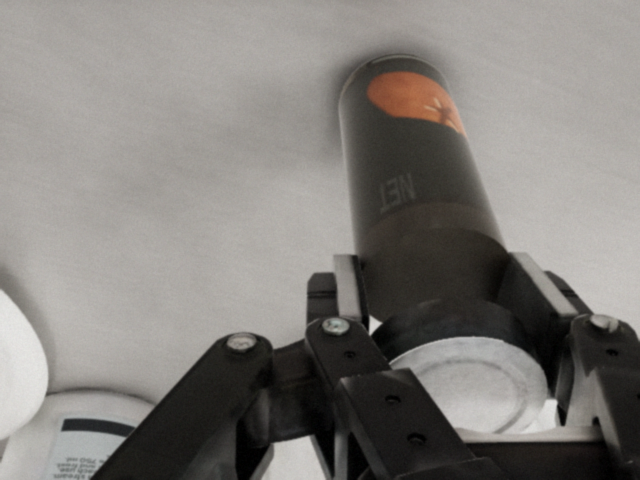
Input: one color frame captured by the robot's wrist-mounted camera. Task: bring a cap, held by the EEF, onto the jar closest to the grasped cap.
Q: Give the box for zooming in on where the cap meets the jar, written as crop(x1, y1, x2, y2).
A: crop(310, 180, 600, 470)
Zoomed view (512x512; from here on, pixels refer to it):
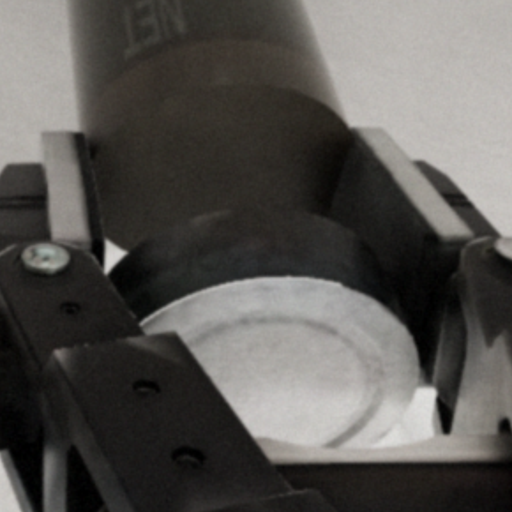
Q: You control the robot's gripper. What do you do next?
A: Tilt the cap's back end 7 degrees farther from the camera, pivoting on its leading end. Move the cap 1.8 mm right and 1.9 mm closer to the camera. Then guide it straight on.
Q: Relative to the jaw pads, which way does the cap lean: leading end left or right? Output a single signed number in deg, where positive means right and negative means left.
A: -1
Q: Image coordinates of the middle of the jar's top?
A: x=220, y=184
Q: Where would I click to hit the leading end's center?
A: x=236, y=319
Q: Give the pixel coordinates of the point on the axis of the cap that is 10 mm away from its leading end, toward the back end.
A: x=252, y=378
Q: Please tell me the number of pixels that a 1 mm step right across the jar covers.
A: 6.9
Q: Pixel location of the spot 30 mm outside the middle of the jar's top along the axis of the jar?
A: x=259, y=359
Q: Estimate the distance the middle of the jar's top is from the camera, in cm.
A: 16.4 cm
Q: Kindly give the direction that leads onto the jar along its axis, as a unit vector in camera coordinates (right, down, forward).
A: [-0.04, -0.70, 0.72]
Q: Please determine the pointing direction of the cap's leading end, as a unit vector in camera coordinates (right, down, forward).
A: [-0.04, -0.60, 0.80]
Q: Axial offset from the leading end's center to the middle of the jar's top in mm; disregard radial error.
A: 22.2 mm
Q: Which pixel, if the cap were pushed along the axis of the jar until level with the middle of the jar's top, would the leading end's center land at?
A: x=210, y=194
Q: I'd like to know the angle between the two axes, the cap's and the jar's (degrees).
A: 7 degrees
